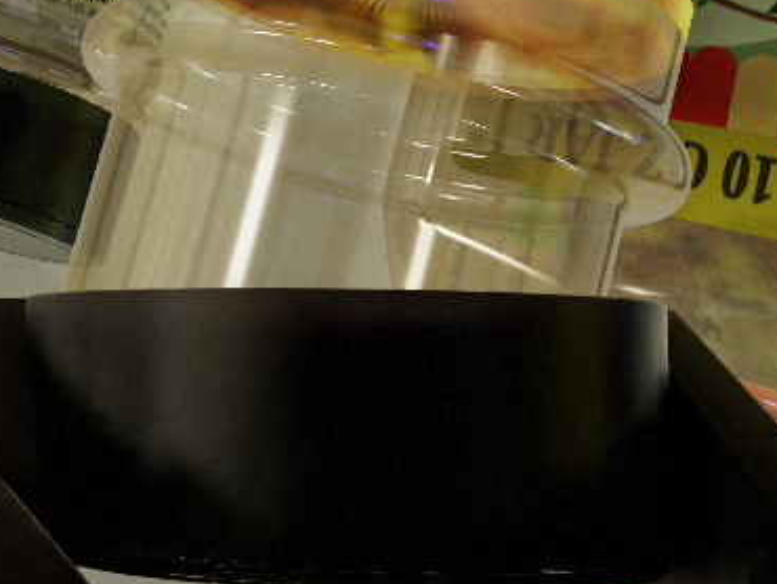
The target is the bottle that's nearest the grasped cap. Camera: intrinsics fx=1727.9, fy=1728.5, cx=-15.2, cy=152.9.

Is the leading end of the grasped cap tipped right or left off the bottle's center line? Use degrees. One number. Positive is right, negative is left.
-15

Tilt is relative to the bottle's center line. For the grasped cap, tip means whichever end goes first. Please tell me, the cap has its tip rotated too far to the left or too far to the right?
Too far to the left.

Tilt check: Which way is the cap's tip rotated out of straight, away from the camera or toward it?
The tip is rotated 5° toward the camera.

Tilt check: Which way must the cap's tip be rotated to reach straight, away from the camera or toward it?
The tip must be rotated 5° away from the camera.

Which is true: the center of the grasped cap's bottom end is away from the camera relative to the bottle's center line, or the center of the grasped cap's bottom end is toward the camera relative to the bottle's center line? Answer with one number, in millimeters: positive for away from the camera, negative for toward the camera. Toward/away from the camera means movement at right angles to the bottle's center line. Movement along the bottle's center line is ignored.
-0.5

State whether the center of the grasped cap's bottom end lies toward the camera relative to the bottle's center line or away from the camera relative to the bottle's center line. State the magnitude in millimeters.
Toward, 0.5 mm
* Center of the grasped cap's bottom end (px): (335, 301)
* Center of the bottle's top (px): (364, 153)
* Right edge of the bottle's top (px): (660, 227)
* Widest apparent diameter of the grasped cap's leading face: 637 px
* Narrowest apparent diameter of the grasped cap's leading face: 24 px
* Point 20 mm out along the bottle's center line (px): (308, 364)
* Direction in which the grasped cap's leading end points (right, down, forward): [0.02, -0.99, 0.12]
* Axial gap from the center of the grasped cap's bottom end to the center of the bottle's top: 14.0 mm
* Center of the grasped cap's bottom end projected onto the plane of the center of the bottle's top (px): (374, 154)
